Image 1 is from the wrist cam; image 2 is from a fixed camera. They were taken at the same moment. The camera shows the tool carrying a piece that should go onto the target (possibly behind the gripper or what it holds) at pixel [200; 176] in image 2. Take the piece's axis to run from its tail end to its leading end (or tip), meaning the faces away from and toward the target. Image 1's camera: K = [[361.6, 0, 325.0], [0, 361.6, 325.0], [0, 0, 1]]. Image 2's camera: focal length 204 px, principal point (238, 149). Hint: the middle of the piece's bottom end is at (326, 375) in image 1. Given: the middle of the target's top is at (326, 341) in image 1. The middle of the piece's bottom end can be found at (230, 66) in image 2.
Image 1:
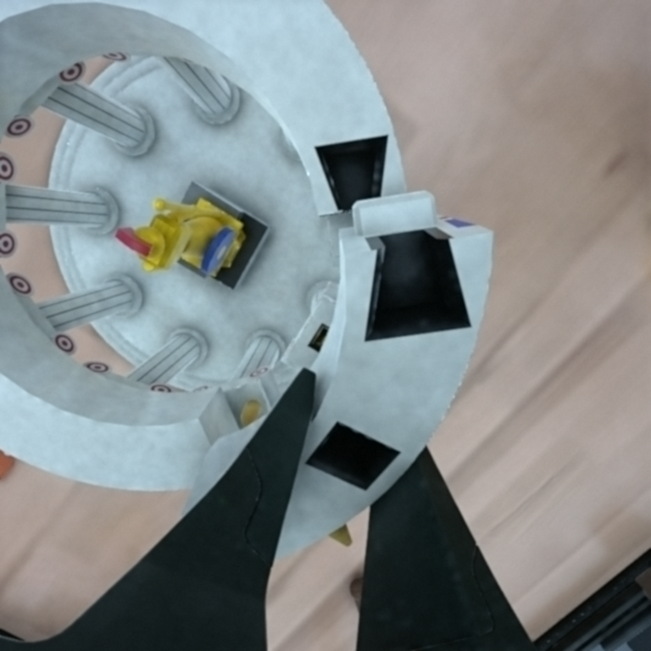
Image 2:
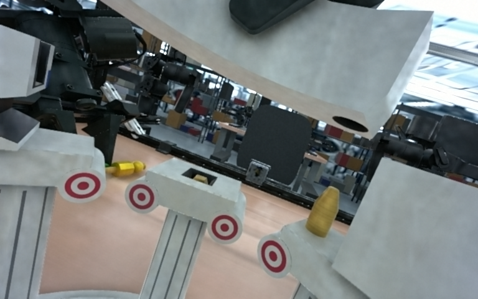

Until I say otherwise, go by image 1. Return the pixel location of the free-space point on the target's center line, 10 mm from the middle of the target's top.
(326, 349)

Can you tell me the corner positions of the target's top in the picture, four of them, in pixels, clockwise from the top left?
(323, 294), (370, 323), (329, 385), (283, 359)

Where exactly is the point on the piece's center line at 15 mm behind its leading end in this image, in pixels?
(327, 405)

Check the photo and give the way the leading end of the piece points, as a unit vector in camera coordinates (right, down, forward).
[0.00, -0.42, 0.91]

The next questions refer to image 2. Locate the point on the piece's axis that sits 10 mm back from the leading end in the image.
(243, 39)

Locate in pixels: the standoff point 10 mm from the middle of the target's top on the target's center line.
(208, 151)

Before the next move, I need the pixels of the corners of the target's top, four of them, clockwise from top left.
(145, 168), (172, 156), (242, 181), (238, 202)

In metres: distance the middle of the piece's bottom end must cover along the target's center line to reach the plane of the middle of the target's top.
0.0413 m

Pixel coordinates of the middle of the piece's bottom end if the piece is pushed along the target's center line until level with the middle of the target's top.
(195, 175)

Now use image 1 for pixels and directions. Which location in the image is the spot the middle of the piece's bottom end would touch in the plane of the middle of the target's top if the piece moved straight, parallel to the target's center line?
(326, 336)

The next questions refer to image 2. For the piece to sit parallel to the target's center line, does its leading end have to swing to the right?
Yes

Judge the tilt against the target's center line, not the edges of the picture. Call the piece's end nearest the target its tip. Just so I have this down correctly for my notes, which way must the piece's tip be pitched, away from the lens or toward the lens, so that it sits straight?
Away

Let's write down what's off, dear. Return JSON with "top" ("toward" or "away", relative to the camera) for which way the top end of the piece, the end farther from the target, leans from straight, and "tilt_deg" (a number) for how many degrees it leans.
{"top": "away", "tilt_deg": 3.9}

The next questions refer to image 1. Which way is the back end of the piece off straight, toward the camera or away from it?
Away from the camera, by 9.7°.
